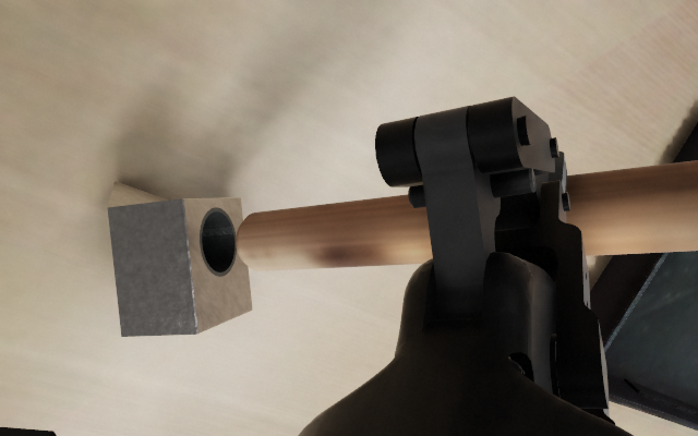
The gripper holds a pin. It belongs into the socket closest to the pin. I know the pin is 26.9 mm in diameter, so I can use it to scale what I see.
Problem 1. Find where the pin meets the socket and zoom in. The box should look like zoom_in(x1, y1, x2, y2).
zoom_in(120, 70, 430, 380)
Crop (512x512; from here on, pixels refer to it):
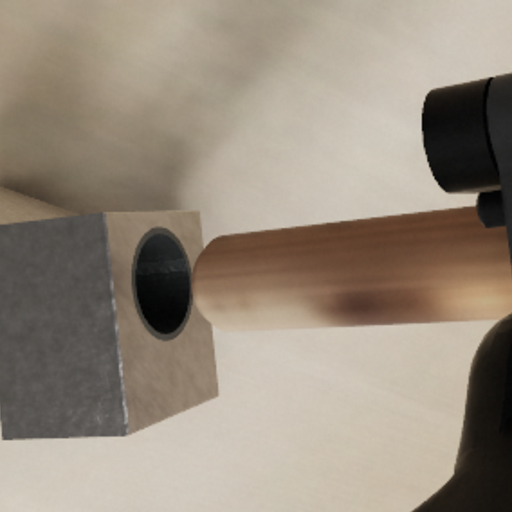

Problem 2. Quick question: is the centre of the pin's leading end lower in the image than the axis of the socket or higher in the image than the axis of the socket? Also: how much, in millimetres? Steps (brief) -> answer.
Leading end at (218, 284), socket at (164, 283)
Gap along the axis ≈ 17.3 mm
Pushed straight in, it lands at (163, 289)
Its miss has a component of 5.6 px down in the image
Scale that way ≈ 3.52 px/mm
Offset = 5.6 / 3.52 = 1.6 mm
So: lower, 1.6 mm

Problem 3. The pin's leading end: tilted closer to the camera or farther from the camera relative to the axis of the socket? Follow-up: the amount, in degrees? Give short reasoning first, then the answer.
If it were straight, the pin would be seen about 62° from end-on
It's seen about 49° from end-on
Its back end leans 62 - 49 = 13° closer to the camera, so its leading end points farther from the camera
So: farther, 13°

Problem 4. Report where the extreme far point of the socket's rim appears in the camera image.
(189, 281)

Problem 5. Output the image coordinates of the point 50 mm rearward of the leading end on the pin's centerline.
(372, 271)

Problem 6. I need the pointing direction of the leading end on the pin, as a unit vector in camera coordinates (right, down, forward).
[-0.86, 0.09, 0.51]

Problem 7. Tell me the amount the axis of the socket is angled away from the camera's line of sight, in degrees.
59°

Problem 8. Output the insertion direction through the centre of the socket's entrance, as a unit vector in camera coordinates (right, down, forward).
[-0.95, 0.09, 0.31]

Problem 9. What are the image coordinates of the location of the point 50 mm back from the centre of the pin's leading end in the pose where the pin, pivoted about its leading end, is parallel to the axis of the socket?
(390, 269)
